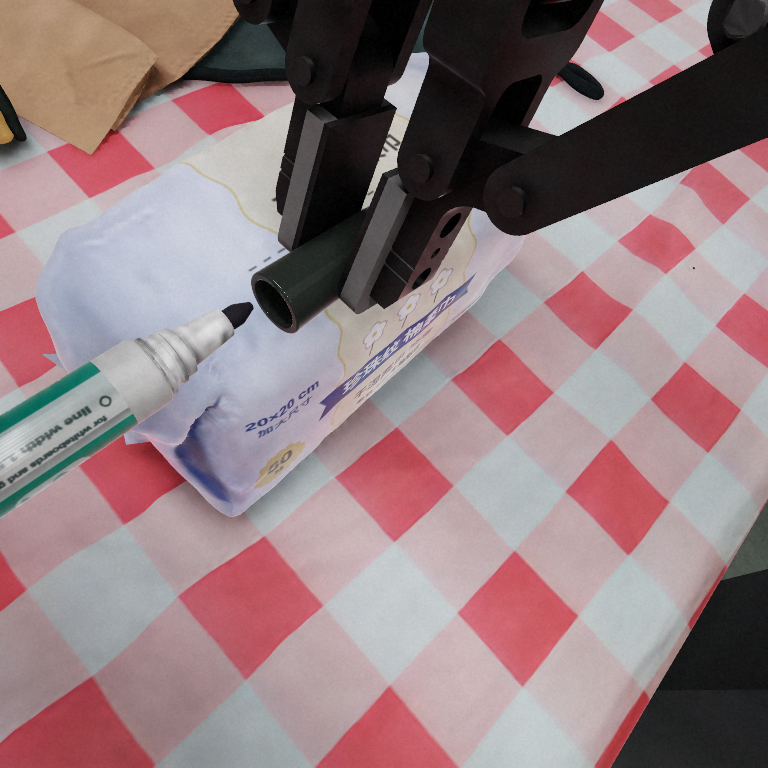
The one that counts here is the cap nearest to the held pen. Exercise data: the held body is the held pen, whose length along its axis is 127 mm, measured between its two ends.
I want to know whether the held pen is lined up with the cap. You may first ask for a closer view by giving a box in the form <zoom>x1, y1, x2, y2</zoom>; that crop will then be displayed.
<zoom>150, 250, 320, 420</zoom>
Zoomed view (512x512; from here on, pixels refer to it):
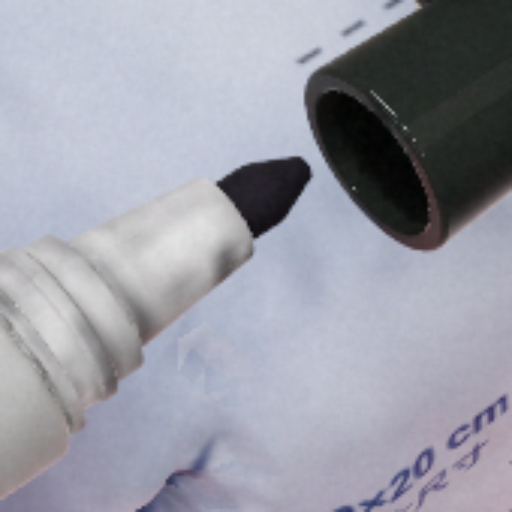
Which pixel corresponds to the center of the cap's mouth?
(372, 164)
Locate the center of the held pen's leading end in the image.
(305, 165)
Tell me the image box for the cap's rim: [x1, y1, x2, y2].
[317, 91, 428, 233]
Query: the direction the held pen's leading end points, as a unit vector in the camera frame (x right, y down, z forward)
[0.69, -0.57, 0.44]
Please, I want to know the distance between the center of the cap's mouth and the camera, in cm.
14.2 cm
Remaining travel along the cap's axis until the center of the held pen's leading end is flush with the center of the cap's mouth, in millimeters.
3.9 mm
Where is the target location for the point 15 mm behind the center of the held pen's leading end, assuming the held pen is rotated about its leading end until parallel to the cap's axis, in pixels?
(145, 274)
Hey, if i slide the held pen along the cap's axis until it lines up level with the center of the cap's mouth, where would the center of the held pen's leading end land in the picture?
(345, 138)
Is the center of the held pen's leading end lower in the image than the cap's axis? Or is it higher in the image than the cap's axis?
higher
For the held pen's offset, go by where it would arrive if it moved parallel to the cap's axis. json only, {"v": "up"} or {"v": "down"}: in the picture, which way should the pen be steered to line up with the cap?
{"v": "down"}
